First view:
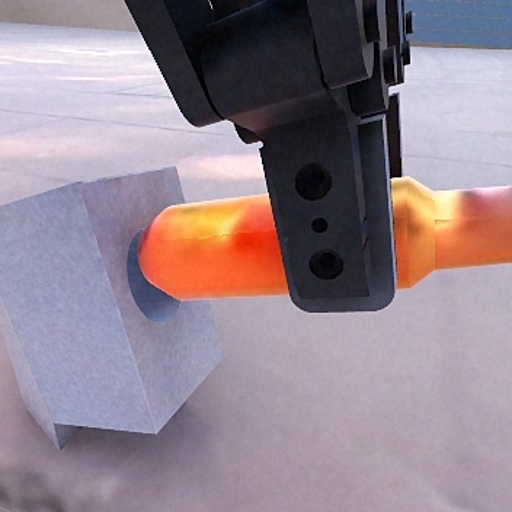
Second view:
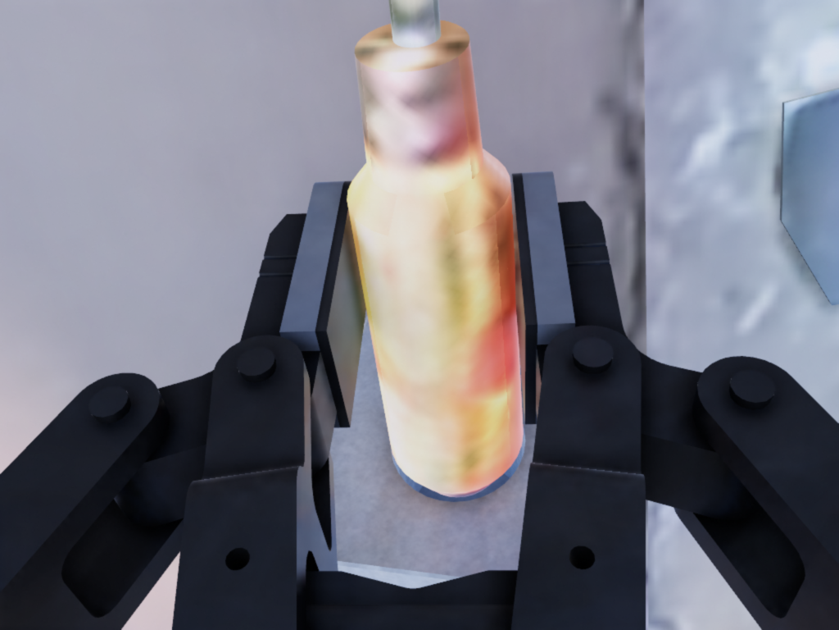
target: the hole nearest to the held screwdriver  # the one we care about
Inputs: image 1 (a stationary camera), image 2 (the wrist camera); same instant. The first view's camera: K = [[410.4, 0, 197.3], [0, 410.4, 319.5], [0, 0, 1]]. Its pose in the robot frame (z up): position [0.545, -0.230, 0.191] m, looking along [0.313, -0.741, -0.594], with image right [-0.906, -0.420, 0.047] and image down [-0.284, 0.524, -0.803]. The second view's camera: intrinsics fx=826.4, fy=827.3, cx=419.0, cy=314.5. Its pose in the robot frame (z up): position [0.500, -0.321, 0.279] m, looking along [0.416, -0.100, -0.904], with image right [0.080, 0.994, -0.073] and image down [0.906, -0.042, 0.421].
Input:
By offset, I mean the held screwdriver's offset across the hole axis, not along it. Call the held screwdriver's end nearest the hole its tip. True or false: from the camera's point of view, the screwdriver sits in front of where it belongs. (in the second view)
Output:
True
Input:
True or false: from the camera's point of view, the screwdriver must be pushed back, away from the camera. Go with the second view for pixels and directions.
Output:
True
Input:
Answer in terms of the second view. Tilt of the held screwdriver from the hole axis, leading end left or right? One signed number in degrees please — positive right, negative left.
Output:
-1.6
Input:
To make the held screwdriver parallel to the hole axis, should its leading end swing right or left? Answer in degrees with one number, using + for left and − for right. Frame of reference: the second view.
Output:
-1.6
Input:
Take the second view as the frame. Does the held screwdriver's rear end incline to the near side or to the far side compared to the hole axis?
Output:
Far side
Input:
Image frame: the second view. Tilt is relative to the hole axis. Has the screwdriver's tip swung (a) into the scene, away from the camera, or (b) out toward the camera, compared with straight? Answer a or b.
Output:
b
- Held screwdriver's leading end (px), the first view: (154, 255)
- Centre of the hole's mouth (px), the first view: (157, 275)
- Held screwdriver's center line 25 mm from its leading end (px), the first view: (225, 250)
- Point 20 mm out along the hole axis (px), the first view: (210, 268)
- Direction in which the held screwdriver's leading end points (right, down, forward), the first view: [-0.87, -0.02, 0.49]
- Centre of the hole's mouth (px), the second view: (457, 440)
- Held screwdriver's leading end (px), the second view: (459, 461)
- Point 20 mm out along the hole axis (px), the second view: (449, 385)
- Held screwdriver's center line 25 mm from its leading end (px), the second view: (451, 384)
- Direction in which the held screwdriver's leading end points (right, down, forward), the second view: [0.10, 0.73, 0.68]
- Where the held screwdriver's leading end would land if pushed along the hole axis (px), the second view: (460, 466)
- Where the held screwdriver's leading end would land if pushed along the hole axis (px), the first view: (148, 256)
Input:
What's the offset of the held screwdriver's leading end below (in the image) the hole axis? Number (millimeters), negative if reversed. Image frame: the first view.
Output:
-6.4
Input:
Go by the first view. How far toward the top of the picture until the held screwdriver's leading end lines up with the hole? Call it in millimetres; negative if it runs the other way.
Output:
-6.4
